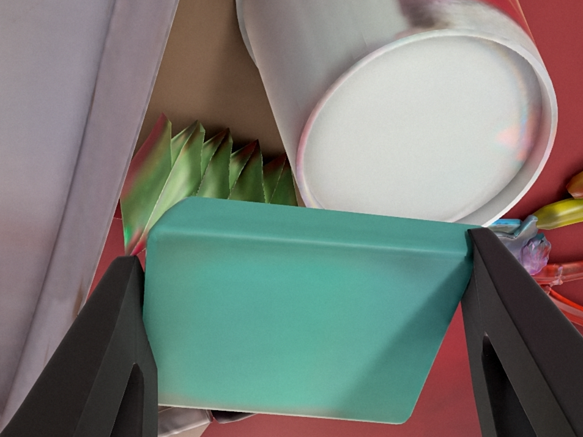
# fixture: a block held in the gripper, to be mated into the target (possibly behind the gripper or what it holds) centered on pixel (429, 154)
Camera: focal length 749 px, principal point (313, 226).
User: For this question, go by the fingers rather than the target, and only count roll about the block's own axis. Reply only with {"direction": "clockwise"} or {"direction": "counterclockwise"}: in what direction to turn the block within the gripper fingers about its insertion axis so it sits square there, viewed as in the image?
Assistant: {"direction": "counterclockwise"}
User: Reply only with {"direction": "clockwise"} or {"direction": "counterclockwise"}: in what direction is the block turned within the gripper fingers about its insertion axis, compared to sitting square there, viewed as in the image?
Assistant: {"direction": "clockwise"}
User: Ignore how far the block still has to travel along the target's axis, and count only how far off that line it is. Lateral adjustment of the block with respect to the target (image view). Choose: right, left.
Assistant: Right
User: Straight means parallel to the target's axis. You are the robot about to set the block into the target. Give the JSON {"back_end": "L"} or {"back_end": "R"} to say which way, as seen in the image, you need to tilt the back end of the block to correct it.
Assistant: {"back_end": "R"}
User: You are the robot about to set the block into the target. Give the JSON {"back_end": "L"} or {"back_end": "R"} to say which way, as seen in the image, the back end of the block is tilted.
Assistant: {"back_end": "L"}
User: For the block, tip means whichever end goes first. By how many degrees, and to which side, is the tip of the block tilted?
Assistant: 6° to the right
